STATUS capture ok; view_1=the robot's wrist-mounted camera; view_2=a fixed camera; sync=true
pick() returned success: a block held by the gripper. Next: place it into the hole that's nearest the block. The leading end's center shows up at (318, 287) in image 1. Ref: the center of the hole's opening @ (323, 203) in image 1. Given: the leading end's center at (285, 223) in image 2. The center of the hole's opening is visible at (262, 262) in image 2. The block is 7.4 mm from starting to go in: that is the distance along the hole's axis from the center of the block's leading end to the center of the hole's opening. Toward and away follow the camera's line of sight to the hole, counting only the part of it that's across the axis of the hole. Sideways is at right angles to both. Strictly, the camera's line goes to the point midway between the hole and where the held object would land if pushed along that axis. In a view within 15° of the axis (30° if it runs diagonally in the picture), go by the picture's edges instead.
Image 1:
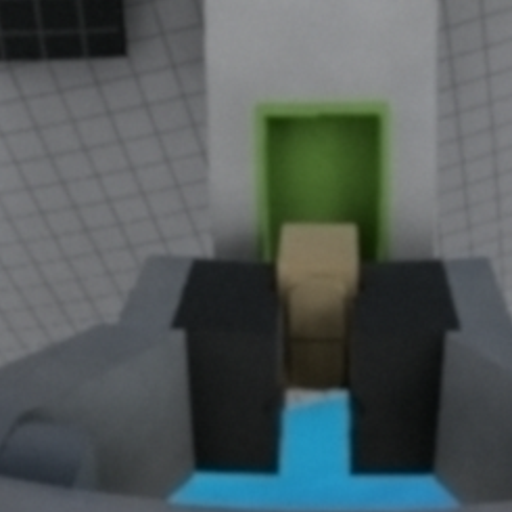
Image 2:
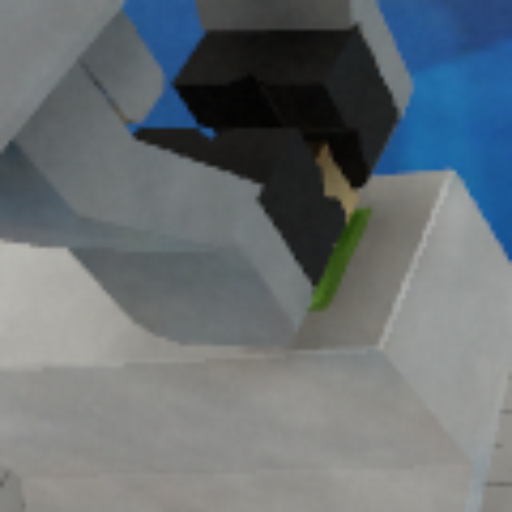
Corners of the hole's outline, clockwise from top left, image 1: (262, 114), (382, 112), (381, 285), (265, 287)
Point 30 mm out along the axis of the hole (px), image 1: (324, 308)
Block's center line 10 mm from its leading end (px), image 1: (317, 332)
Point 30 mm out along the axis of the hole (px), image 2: (113, 85)
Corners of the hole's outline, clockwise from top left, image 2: (212, 225), (362, 213), (319, 304), (159, 314)
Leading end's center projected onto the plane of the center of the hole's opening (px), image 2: (316, 262)
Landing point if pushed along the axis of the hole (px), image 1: (318, 263)
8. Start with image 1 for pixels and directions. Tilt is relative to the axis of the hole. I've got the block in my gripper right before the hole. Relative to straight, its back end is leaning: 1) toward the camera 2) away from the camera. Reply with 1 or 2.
2
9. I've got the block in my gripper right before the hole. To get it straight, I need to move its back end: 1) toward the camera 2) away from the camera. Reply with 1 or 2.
1
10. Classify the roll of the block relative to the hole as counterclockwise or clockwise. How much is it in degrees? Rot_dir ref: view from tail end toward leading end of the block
Clockwise, 1.0°
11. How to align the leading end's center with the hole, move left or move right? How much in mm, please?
Right, 0.5 mm
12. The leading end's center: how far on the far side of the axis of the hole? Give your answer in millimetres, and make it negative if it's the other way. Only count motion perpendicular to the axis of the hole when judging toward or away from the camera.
7.7
